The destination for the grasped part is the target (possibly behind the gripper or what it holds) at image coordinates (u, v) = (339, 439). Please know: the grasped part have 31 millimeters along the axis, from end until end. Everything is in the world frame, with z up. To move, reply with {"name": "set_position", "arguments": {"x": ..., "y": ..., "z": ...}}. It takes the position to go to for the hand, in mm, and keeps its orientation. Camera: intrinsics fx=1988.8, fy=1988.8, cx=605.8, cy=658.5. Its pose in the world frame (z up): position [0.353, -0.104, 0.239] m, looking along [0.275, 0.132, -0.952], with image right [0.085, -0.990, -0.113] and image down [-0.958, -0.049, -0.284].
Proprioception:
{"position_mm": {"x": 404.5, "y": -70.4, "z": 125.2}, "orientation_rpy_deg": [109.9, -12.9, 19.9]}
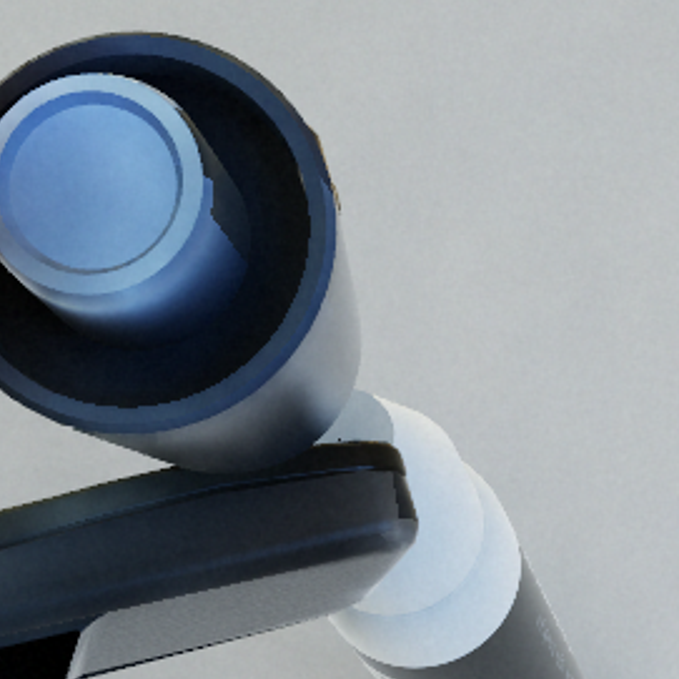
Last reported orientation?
[109.9, -12.9, 19.9]
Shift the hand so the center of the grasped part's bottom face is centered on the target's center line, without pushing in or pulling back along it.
{"name": "set_position", "arguments": {"x": 409.7, "y": -69.6, "z": 125.2}}
